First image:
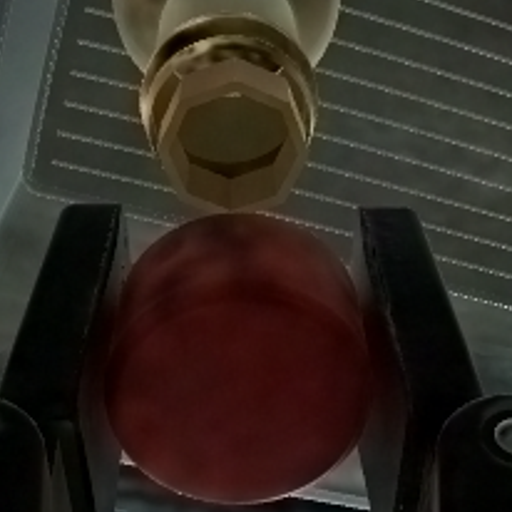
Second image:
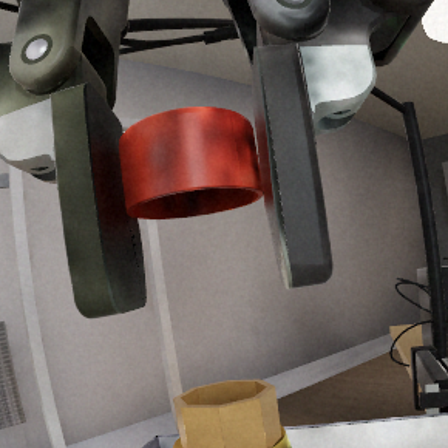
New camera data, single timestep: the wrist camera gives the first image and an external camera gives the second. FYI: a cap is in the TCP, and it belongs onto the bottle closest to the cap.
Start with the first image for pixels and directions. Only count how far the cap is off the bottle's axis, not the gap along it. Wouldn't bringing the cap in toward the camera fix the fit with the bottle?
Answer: Yes
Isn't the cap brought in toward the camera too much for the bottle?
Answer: No
